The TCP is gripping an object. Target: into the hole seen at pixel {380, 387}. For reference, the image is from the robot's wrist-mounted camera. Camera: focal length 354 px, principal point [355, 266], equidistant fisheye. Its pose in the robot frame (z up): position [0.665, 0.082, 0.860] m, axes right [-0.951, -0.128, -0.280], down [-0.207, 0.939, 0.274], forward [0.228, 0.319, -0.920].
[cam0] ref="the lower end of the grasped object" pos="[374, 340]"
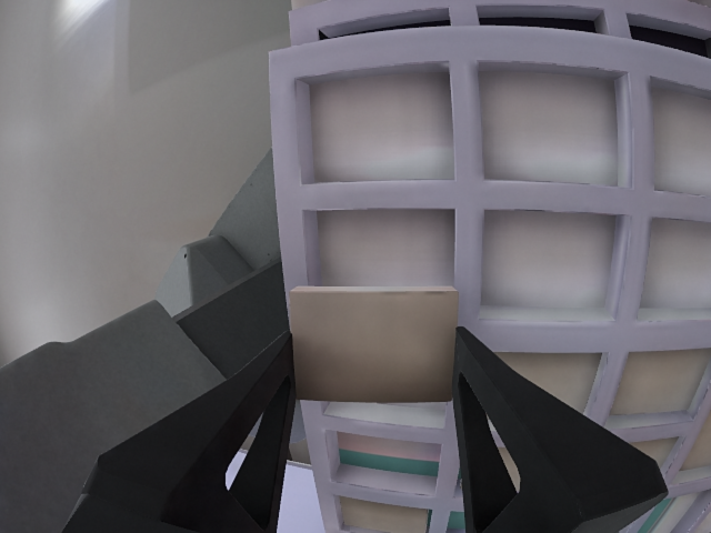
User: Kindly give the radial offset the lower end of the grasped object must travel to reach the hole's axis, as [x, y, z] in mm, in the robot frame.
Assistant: [-3.7, 31.8, 0.0]
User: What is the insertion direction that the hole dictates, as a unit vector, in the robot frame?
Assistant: [0.00, 0.00, -1.00]
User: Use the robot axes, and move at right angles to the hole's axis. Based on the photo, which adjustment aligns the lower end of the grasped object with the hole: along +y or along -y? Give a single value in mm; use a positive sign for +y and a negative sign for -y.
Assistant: 31.8
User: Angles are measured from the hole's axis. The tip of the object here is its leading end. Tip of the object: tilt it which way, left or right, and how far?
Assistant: 8° to the right
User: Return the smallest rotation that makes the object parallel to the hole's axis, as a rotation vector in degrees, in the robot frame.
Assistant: [-12, 10, 0]
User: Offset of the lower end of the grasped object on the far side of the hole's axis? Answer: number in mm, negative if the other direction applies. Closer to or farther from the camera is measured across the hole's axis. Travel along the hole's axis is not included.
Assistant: -30.6
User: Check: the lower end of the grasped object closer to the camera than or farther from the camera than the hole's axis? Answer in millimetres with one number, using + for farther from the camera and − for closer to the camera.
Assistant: -30.6
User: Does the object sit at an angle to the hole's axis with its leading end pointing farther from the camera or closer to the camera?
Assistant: farther
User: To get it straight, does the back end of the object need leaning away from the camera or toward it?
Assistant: Away from the camera
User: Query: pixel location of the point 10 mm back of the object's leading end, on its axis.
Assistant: [373, 350]
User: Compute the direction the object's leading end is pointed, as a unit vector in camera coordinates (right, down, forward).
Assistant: [0.08, -0.10, 0.99]
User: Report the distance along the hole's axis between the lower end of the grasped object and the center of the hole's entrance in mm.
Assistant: 17.5 mm
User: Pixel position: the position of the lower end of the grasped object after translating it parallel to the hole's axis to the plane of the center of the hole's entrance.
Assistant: [384, 319]
